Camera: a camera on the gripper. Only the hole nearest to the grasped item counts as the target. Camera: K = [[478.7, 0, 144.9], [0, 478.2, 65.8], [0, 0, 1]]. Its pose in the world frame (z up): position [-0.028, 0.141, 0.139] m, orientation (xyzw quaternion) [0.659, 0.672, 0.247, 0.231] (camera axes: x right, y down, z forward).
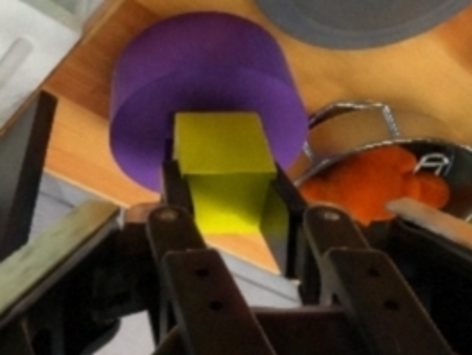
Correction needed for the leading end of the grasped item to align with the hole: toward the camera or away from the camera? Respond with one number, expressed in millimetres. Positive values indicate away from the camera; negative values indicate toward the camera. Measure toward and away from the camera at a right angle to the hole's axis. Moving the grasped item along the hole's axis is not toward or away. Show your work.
Leading end at (212, 142), hole at (208, 142)
Gap along the axis ≈ 6.0 mm
Pushed straight in, it lands at (210, 130)
Its miss has a component of 11.0 px toward the camera
Scale that way ≈ 1.75 px/mm
Offset = 11.0 / 1.75 = 6.3 mm
So: +6.3
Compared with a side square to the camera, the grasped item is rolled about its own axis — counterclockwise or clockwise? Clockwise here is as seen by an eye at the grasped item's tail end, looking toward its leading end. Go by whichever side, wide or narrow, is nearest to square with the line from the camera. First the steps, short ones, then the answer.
Across its leading end, its midline runs from (173, 143) to (251, 142)
Square to the camera, that would run from (174, 149) to (251, 135)
So it's rolled about 13° clockwise
So: Clockwise
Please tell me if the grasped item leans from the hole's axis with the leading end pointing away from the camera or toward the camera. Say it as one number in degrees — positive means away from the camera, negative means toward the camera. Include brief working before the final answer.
Leading end at (212, 142)
20 mm back along its center line: (221, 184)
If it were straight, that would be at (220, 187)
The difference has a component of 2.8 px toward the camera
At about 1.8 px/mm, that's 2.8 / 1.8 = 1.6 mm
Its tail end leans asin(1.6 / 20) = 5° that way, so its leading end points away from the camera
So: +5
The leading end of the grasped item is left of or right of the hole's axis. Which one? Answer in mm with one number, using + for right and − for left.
+1.7
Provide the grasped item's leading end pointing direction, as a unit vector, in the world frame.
[0.08, -0.01, -1.00]
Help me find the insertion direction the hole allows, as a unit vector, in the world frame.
[0.00, 0.00, -1.00]
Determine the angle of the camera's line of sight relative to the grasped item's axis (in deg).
45 degrees
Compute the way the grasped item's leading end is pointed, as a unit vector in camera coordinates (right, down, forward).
[-0.02, -0.57, 0.82]
